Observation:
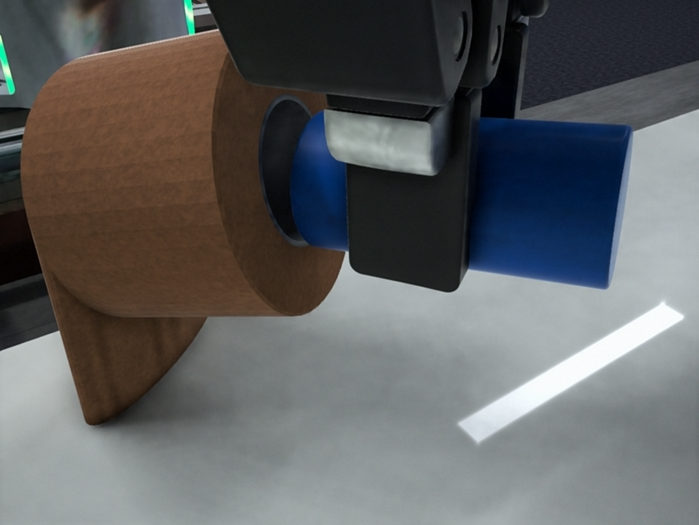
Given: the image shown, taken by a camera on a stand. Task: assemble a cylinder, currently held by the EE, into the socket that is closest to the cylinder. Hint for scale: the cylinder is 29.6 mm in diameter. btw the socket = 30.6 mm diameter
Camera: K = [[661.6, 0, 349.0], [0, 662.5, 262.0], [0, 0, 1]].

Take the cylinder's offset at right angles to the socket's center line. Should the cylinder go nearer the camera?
Yes
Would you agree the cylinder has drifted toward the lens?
No
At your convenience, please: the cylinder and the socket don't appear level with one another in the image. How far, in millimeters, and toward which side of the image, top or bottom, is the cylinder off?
Toward the bottom, 2 mm
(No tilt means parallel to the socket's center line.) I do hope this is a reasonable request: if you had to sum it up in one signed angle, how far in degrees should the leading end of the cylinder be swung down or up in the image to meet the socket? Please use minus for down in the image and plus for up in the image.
-9.7°
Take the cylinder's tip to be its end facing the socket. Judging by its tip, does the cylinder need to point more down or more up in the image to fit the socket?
down
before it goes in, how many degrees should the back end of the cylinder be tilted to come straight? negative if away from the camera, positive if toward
-3.2°
